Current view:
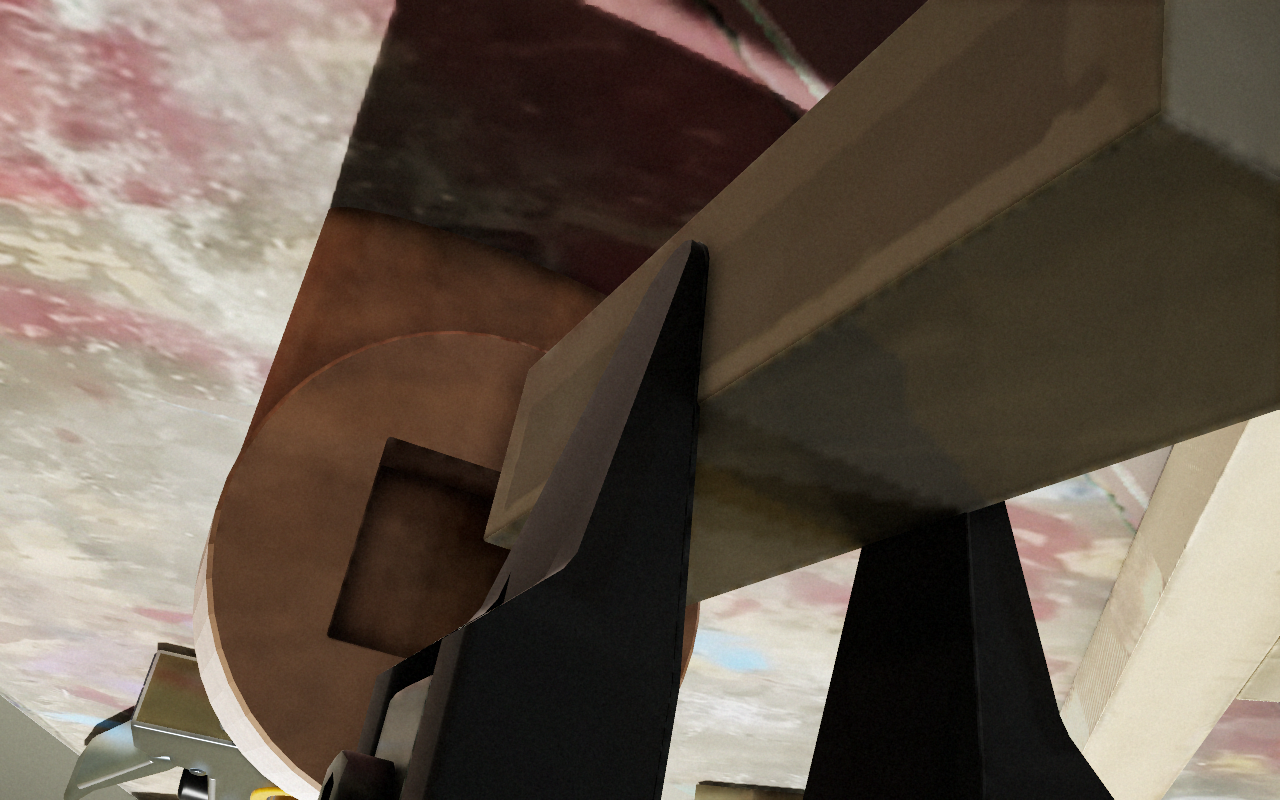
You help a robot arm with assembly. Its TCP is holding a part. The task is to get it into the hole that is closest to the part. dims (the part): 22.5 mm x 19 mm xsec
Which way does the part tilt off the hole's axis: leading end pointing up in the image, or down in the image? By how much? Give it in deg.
1° down

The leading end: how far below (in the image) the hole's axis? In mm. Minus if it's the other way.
-5.4

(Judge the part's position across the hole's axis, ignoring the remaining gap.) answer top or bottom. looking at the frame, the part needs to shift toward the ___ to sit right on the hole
bottom

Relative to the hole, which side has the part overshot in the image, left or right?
Right

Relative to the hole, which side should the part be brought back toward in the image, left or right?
Left

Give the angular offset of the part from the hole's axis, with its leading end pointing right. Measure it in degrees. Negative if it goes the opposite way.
-3

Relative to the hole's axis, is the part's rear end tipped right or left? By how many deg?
3° right
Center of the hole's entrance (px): (473, 567)
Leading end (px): (606, 488)
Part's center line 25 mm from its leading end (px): (721, 420)
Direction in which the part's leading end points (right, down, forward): [-0.42, 0.29, 0.86]
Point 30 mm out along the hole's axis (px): (552, 515)

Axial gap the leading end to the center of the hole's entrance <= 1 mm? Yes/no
No
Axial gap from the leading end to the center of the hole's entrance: 20.8 mm
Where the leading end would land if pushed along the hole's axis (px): (545, 526)
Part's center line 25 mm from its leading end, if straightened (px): (706, 424)
